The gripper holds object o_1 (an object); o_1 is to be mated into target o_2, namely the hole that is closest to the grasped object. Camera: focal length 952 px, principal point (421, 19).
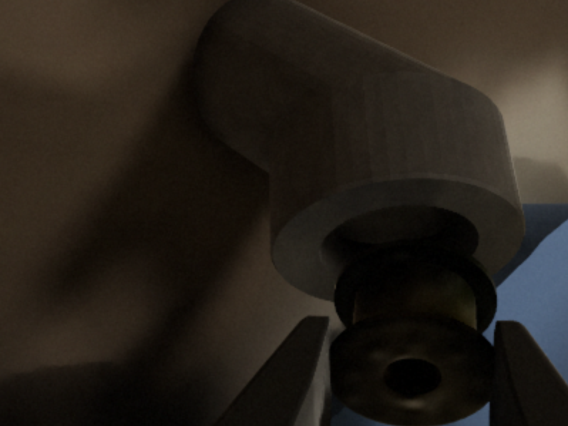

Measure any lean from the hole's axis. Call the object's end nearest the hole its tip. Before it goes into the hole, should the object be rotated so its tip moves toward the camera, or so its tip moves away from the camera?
It should be rotated so its tip moves toward the camera.
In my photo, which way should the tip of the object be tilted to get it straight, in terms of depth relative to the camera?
Toward the camera
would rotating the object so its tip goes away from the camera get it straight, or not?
no
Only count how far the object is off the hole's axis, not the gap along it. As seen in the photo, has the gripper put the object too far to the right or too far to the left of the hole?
It has put it too far to the right.
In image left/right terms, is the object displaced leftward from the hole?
No
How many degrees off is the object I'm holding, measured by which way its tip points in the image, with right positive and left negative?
7°
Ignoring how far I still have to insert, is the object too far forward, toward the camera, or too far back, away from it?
It's too far forward.
